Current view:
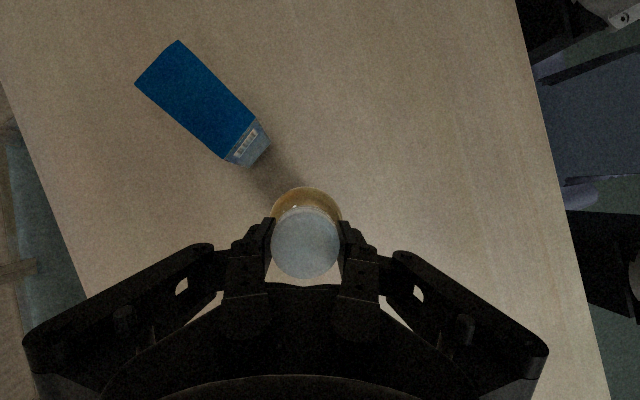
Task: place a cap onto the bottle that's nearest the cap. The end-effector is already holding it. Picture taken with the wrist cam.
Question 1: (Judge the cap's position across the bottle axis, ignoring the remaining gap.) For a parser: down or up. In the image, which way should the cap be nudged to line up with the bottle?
up
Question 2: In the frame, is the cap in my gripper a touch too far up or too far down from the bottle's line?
down
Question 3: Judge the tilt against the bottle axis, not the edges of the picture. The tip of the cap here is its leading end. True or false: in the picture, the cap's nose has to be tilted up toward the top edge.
False
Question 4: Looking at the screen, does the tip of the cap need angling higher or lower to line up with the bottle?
Lower
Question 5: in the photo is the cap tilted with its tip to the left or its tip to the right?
right
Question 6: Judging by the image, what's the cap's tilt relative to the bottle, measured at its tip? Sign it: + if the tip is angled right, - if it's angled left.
4°
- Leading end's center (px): (305, 236)
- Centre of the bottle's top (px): (310, 232)
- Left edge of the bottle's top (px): (283, 233)
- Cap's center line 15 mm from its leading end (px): (305, 244)
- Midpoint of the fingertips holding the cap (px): (305, 236)
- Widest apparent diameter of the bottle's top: 53 px
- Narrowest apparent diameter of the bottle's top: 52 px
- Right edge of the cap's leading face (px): (337, 236)
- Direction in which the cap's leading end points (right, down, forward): [-0.05, -0.16, 0.99]
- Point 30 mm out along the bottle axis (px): (315, 242)
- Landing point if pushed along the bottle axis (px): (305, 235)
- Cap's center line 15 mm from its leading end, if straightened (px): (307, 241)
